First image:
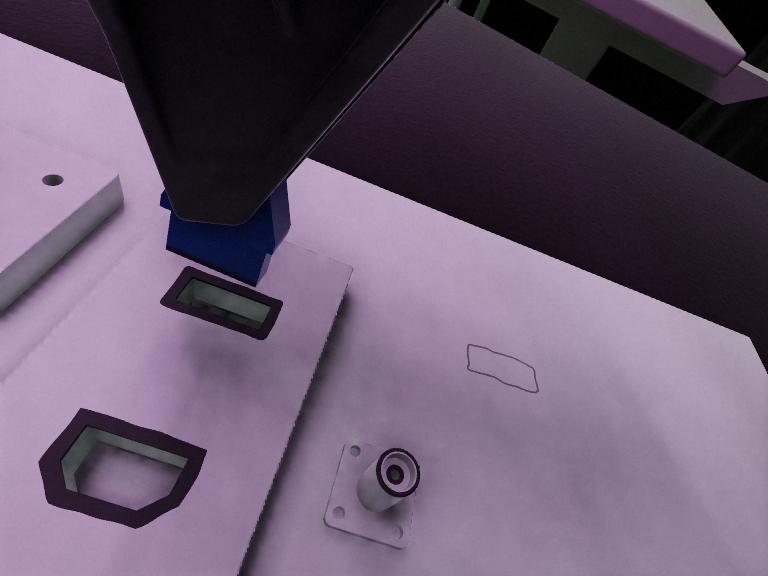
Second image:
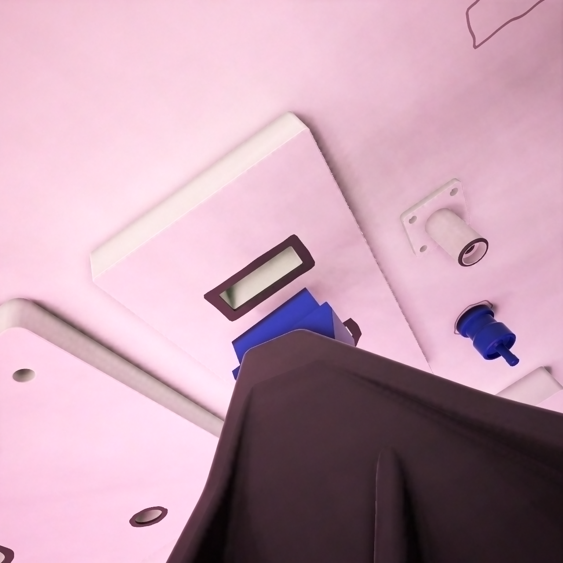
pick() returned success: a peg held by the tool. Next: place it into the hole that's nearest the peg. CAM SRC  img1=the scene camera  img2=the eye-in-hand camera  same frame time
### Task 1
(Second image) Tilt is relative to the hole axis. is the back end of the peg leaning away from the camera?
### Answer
no
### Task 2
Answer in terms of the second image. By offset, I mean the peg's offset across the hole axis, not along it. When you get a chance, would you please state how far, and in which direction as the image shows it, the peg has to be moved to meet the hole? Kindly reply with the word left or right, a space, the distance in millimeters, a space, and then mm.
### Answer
right 1.7 mm
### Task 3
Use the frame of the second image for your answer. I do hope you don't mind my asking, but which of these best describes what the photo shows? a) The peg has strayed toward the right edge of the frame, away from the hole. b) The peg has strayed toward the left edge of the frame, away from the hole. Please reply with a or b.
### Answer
b
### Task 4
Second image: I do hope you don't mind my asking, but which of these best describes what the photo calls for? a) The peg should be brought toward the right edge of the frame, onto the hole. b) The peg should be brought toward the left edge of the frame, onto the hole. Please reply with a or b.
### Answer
a
